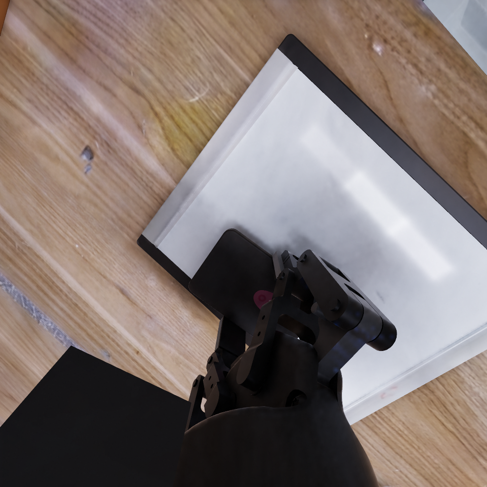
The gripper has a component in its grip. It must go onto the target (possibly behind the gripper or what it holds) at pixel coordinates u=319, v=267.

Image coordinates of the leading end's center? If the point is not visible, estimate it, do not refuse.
(256, 291)
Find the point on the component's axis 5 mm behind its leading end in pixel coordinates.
(255, 294)
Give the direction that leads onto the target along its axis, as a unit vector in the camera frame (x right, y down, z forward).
[0.22, -0.27, 0.94]
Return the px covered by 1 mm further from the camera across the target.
1.1
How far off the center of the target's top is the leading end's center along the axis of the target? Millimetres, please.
27.6 mm
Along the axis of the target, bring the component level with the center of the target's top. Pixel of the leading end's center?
(261, 278)
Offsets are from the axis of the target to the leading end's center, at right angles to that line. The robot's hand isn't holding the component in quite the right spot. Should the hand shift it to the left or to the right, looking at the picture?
It should shift it to the right.
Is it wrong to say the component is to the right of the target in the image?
Yes
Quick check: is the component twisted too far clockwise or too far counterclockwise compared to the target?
counterclockwise
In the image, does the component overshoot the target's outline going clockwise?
No.
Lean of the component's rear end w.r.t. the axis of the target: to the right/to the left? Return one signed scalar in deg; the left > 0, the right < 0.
-2
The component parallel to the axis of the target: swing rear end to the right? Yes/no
No
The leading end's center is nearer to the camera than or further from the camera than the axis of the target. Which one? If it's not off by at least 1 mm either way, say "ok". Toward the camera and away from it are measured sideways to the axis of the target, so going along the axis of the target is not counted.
Further
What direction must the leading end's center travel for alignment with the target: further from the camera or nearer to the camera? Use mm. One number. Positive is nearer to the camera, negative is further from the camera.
17.9
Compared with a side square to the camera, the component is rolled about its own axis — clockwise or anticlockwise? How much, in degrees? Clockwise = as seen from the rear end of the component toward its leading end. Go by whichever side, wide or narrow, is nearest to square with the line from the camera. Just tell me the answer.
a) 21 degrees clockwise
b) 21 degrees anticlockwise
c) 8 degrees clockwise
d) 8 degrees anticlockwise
a
